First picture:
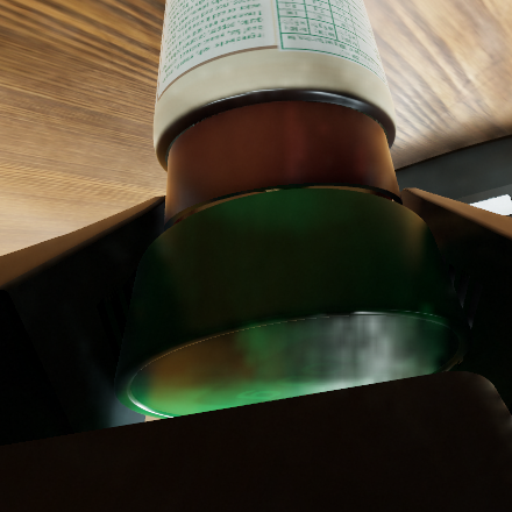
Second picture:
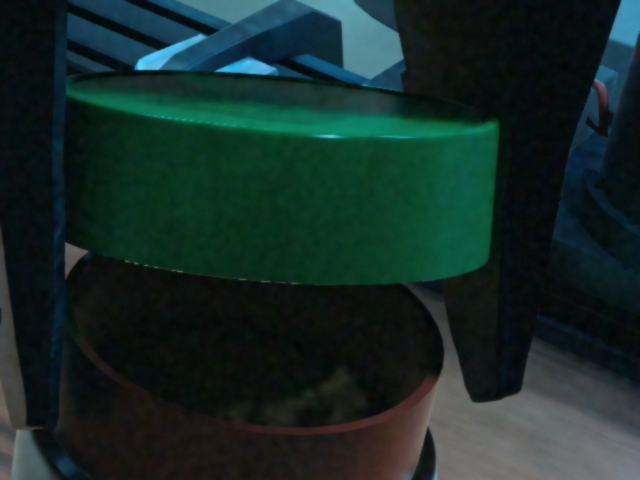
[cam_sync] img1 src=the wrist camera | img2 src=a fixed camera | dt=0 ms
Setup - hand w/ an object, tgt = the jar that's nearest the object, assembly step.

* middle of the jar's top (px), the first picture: (287, 226)
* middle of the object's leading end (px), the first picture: (292, 280)
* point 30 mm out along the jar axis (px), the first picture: (300, 361)
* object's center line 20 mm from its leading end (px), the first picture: (301, 379)
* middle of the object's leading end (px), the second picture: (265, 234)
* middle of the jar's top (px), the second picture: (255, 317)
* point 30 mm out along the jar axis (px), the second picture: (290, 145)
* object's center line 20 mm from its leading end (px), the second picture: (276, 102)
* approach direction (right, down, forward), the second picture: [-0.18, 0.85, 0.49]
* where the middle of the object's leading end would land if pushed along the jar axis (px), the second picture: (250, 309)
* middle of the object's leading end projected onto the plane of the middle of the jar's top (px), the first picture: (286, 223)
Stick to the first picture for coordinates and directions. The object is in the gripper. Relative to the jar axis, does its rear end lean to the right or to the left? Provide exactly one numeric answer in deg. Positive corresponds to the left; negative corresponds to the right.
0
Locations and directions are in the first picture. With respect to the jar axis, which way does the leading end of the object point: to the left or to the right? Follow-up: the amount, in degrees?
0°
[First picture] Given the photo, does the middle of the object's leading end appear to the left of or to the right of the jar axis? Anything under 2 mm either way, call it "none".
none
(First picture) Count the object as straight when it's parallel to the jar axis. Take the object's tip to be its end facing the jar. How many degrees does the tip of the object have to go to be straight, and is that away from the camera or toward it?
19°, toward the camera
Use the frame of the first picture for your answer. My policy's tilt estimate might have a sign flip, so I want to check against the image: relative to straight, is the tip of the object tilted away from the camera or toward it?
The tip is tilted away from the camera.
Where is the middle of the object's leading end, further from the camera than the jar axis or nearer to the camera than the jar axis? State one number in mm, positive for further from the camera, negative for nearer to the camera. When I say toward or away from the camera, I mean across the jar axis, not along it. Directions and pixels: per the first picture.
-2.5
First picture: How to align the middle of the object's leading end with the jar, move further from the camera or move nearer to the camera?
further
